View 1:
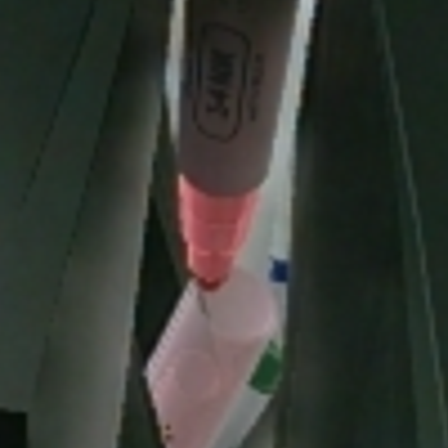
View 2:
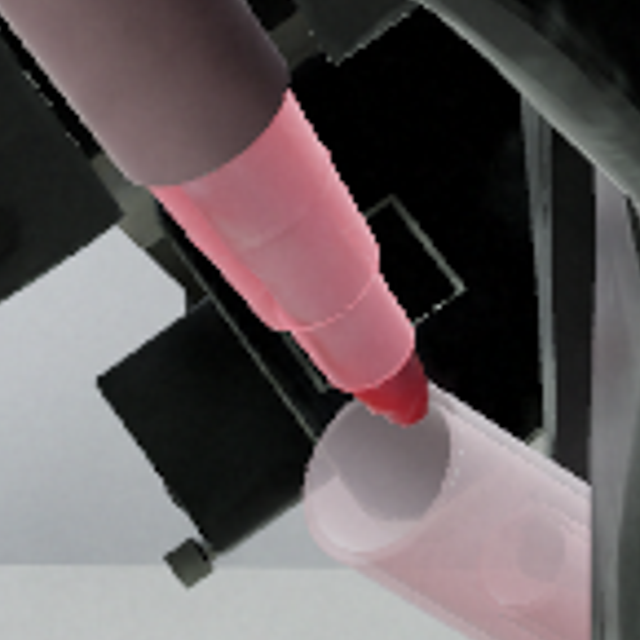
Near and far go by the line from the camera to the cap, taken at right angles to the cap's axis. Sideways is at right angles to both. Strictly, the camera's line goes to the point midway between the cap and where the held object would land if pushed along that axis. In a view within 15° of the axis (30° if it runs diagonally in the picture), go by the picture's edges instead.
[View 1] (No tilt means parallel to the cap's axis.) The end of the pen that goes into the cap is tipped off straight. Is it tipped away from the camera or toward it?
away
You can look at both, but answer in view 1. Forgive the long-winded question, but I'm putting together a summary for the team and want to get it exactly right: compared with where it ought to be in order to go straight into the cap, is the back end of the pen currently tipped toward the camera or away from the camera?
Toward
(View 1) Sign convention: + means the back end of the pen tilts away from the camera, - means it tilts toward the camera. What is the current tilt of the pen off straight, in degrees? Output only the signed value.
-14
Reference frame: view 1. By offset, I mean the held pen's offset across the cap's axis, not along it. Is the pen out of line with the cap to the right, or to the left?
left
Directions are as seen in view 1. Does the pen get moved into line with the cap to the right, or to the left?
right
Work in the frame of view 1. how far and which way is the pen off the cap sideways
4.0 mm left
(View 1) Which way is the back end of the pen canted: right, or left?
It's canted left.
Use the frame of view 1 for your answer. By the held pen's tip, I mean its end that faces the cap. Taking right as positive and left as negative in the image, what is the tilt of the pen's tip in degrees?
11°
